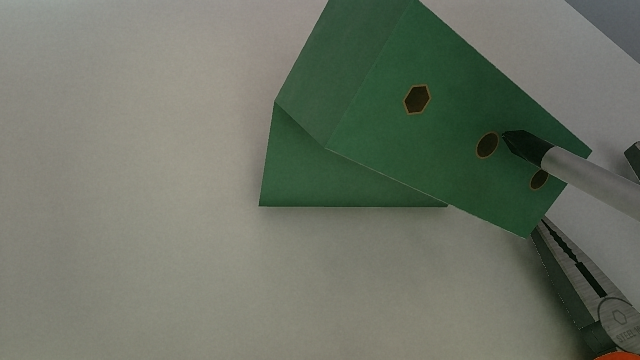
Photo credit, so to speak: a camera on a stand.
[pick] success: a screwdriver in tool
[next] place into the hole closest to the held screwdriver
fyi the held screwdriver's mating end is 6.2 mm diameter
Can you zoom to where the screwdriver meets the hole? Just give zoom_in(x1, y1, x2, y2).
zoom_in(450, 70, 590, 210)
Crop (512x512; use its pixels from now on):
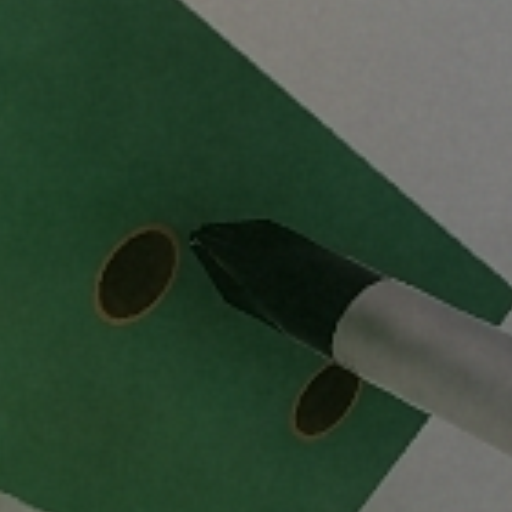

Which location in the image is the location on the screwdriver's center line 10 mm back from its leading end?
(312, 294)

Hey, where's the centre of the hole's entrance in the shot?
(137, 275)

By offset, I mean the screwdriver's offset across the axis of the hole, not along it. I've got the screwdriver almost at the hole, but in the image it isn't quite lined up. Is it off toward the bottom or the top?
top

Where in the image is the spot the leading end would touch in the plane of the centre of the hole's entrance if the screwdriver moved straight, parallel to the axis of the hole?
(167, 221)

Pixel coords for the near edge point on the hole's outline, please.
(109, 261)

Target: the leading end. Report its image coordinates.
(198, 236)

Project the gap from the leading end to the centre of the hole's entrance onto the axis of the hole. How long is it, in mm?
3.0 mm
